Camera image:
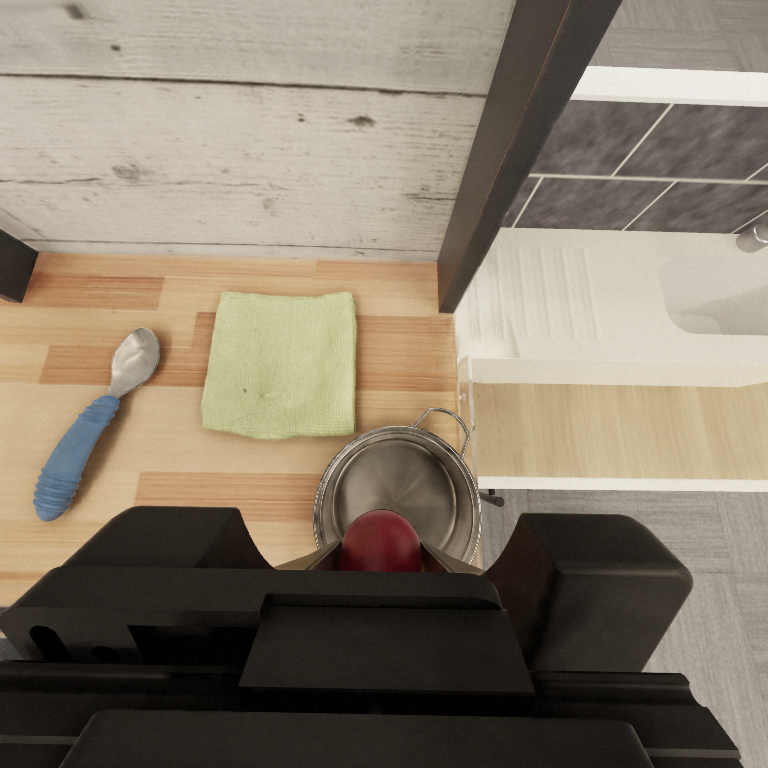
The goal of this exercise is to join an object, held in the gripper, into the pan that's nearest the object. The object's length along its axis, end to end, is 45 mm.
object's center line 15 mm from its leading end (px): (379, 566)
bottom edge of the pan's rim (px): (399, 606)
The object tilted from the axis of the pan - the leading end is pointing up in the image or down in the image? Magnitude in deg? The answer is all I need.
up, 14°
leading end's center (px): (380, 549)
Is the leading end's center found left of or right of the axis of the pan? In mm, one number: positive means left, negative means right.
10.4
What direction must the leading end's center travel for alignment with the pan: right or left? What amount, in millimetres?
right, 10.4 mm
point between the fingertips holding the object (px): (378, 547)
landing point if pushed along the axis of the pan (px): (380, 542)
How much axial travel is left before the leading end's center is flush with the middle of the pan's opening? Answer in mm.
Can't tell exactly from nearly end-on: about 0 to 19 mm. A side view would settle it.
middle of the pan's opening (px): (398, 511)
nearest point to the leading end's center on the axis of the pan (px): (399, 515)
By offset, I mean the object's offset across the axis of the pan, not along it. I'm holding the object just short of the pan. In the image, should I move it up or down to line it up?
up
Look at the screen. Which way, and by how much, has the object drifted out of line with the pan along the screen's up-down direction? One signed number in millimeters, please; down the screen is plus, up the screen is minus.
+16.6 mm
